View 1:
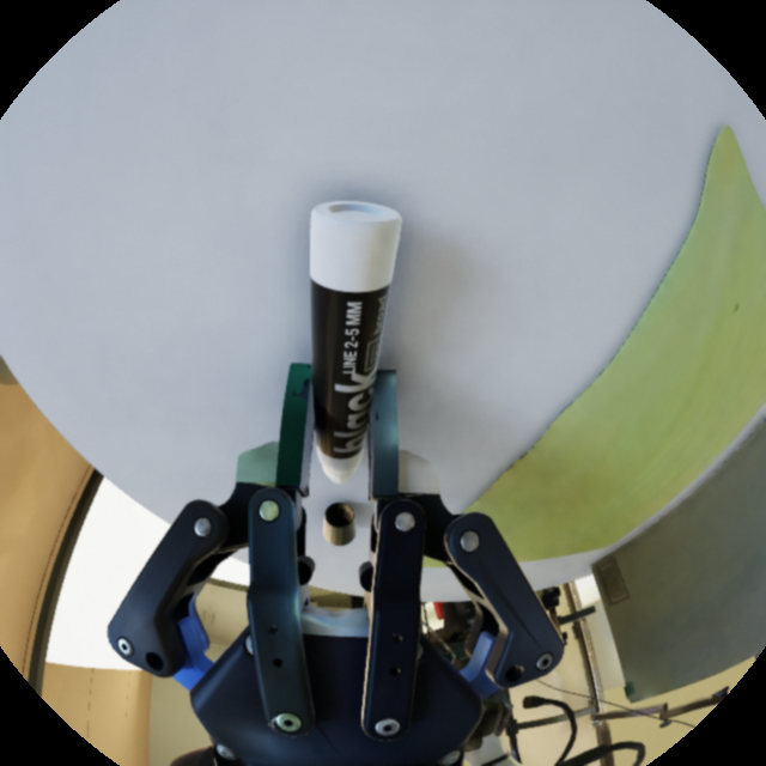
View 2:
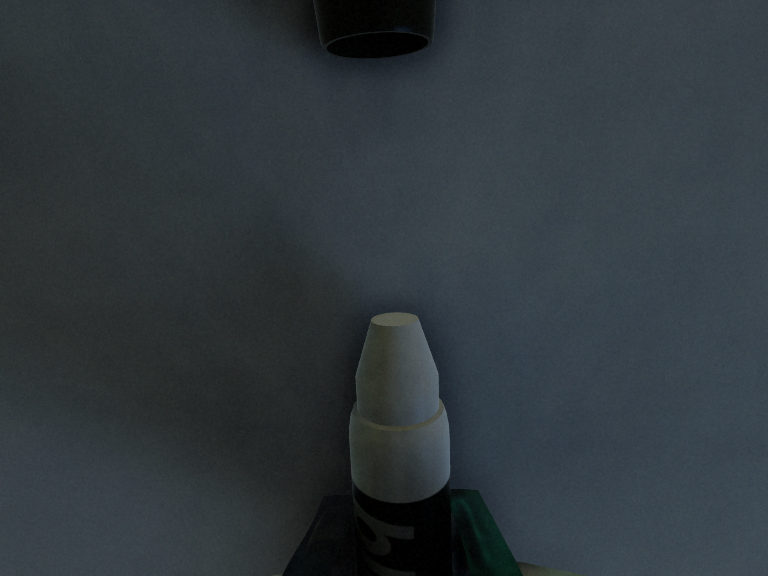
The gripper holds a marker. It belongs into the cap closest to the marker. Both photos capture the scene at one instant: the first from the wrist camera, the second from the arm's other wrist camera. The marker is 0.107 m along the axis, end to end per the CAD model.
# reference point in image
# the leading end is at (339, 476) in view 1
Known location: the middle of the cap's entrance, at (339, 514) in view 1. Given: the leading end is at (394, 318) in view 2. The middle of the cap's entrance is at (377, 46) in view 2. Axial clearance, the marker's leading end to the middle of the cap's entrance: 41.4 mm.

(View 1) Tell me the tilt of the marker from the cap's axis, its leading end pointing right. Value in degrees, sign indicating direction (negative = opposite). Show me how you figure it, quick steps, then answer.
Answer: Leading end at (339, 476)
50 mm back along its center line: (342, 398)
If it were straight, that would be at (341, 388)
The difference has a component of 1.5 px right
At about 3.13 px/mm, that's 1.5 / 3.13 = 0.5 mm
Its back end leans asin(0.5 / 50) = 1° that way, so its leading end points left
=> -1
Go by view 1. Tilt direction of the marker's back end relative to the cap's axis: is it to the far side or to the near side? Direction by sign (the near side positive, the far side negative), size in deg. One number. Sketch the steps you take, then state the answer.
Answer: Leading end at (339, 476)
50 mm back along its center line: (342, 398)
If it were straight, that would be at (341, 388)
The difference has a component of 9.3 px to the near side
At about 2.06 px/mm, that's 9.3 / 2.06 = 4.5 mm
Its back end leans asin(4.5 / 50) = 5° that way, so its leading end points to the far side
=> +5
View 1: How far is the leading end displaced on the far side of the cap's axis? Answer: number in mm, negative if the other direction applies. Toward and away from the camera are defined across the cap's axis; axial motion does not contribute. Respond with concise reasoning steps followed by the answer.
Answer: View 1: leading end at (339, 476), cap at (339, 514)
View 2: leading end at (394, 318), cap at (377, 46)
Let g be the gap along the axis, d the offset away from view 1's camera, and s the offset to the right in view 1
s ≈ -0.4 mm
In view 1 it looks 17.0 mm out along the axis: 0.46 g + 0.89 d = 17.0
In view 2 it looks 40.0 mm out along the axis: 0.98 g + 0.21 d + 0.01 s = 40.0
Solving: g = 41.3 mm, d = -2.2 mm
=> -2.2
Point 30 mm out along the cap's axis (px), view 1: (339, 485)
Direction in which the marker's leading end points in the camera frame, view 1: [-0.13, 0.71, 0.69]
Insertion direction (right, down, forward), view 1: [-0.11, 0.77, 0.62]
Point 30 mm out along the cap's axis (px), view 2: (389, 249)
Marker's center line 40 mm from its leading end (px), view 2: (402, 521)
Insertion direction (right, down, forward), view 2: [-0.06, -0.95, -0.30]
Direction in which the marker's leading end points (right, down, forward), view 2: [-0.04, -0.98, -0.21]
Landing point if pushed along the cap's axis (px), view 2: (379, 42)
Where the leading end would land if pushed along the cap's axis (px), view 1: (338, 518)
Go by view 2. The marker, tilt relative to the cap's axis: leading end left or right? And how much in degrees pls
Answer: Right, 1°
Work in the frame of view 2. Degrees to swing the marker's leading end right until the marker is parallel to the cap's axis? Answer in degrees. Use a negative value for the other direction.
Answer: -1
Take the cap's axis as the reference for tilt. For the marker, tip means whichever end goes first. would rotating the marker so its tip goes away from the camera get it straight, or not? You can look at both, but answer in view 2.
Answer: no
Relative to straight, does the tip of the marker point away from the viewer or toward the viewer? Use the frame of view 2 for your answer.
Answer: away
